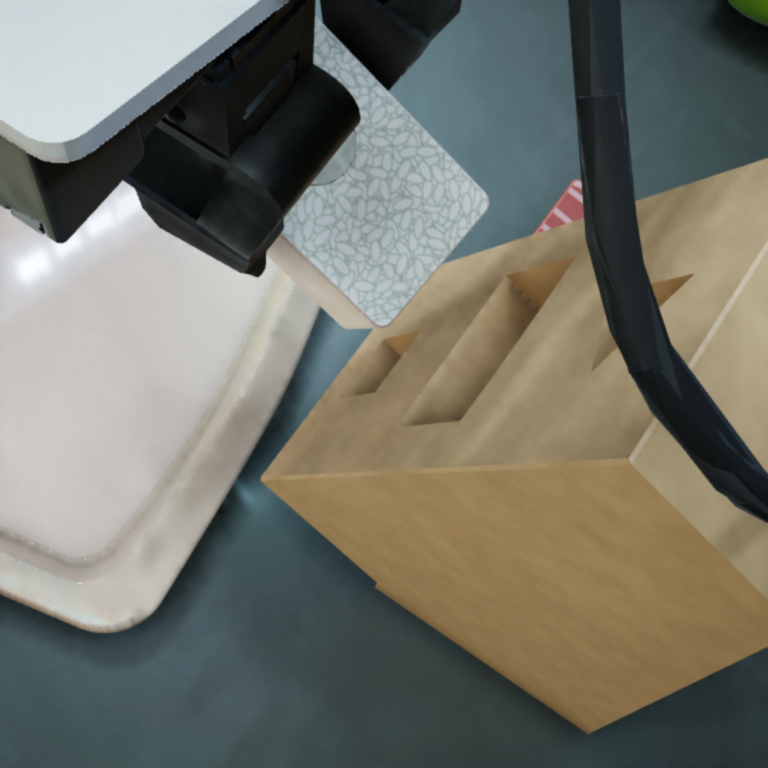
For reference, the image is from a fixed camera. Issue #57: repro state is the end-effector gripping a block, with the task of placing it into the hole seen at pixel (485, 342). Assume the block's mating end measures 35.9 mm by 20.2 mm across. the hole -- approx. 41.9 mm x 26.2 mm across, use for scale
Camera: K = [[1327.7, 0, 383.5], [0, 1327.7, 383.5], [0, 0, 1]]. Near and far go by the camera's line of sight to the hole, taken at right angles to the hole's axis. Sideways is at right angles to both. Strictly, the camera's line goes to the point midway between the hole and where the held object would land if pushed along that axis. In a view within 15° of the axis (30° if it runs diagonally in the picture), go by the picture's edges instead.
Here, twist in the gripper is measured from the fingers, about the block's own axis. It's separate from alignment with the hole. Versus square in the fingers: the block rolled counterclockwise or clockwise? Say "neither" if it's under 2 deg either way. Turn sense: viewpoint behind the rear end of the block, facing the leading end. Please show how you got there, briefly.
Across its leading end, its midline runs from (368, 333) to (473, 208)
Square in the fingers, that would run from (374, 332) to (467, 210)
So it's rolled about 10° clockwise
Answer: Clockwise

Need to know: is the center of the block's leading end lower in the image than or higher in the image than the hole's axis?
Higher

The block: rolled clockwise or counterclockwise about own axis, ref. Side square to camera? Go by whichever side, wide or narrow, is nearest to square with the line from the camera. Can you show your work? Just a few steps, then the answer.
Across its leading end, its midline runs from (368, 333) to (473, 208)
Square to the camera, that would run from (361, 330) to (482, 208)
So it's rolled about 18° counterclockwise
Answer: Counterclockwise

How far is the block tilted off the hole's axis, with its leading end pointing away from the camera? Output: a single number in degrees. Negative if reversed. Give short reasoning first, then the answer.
If it were straight, the block would be seen about 75° from end-on
It's seen about 76° from end-on
Its rear end leans 76 - 75 = 1° away from the camera, so its leading end points toward the camera
Answer: -1

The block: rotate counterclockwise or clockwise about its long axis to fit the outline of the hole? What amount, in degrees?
Counterclockwise, 9 deg

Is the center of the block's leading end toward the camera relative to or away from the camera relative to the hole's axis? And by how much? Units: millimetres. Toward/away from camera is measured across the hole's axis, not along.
Away, 16.5 mm

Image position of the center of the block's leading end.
(421, 269)

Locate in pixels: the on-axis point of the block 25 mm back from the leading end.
(334, 184)

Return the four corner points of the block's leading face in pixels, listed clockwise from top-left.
(454, 212), (494, 203), (385, 333), (351, 333)

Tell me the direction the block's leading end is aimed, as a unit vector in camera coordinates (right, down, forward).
[0.70, 0.66, 0.28]

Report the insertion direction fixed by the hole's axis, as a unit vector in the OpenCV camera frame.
[0.70, 0.65, 0.30]

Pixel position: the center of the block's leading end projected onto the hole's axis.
(432, 290)

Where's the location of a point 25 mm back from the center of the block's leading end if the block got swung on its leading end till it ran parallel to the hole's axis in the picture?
(335, 184)

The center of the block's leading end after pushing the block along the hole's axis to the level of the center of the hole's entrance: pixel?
(471, 319)
